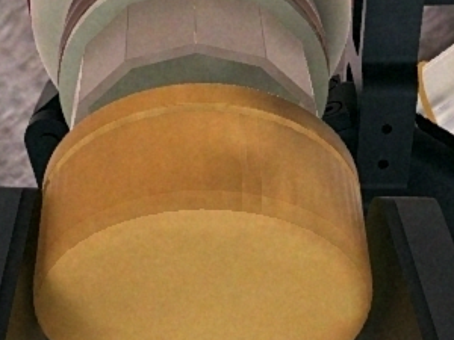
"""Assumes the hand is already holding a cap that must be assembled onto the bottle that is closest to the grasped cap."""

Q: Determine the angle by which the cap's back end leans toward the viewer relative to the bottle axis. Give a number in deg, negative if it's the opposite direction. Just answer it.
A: -7
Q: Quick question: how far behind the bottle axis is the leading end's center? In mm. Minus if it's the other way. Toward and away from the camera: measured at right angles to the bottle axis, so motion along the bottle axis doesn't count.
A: 1.6
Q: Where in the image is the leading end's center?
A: [200, 201]
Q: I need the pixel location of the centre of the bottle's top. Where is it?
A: [196, 153]
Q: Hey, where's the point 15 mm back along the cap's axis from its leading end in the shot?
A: [202, 297]
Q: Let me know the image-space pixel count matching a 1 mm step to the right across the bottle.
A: 7.5
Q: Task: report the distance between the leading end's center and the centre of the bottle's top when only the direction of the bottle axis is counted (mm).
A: 7.7 mm
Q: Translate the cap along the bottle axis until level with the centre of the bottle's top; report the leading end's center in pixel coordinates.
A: [199, 163]
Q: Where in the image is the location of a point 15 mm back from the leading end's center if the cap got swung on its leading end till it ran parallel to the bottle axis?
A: [204, 287]
